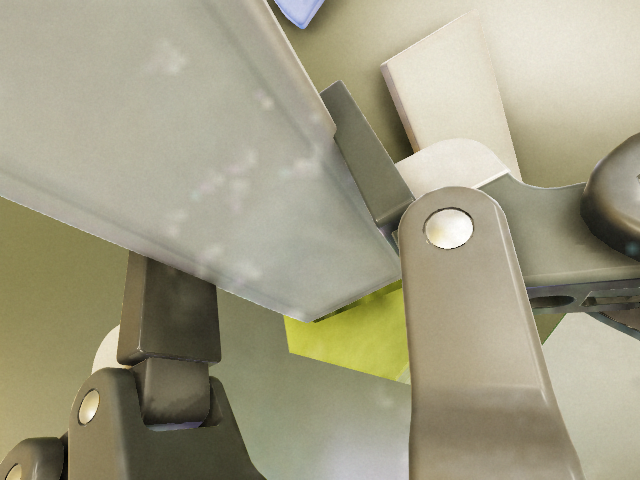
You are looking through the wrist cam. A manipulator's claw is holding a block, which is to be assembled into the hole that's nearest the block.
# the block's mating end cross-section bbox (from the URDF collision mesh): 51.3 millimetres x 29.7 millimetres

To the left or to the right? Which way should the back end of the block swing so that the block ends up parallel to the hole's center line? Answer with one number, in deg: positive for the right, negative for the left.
1

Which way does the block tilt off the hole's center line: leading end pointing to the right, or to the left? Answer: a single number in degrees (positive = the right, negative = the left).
1

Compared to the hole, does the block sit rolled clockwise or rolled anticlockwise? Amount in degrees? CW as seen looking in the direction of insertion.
Anticlockwise, 3°

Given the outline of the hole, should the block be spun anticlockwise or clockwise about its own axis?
Clockwise

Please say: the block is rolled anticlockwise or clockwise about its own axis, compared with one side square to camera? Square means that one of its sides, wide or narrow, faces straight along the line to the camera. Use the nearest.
Clockwise

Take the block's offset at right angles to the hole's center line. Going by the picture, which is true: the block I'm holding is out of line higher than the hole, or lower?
lower

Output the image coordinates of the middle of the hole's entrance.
(357, 268)

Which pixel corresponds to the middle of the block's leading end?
(348, 269)

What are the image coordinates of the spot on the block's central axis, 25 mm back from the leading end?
(321, 245)

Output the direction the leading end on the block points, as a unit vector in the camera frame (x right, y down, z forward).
[0.45, 0.43, 0.78]

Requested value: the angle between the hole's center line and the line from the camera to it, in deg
29°

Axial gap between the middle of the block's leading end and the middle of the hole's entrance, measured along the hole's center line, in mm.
6.7 mm

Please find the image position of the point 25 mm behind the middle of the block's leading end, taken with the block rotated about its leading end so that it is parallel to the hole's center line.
(322, 245)
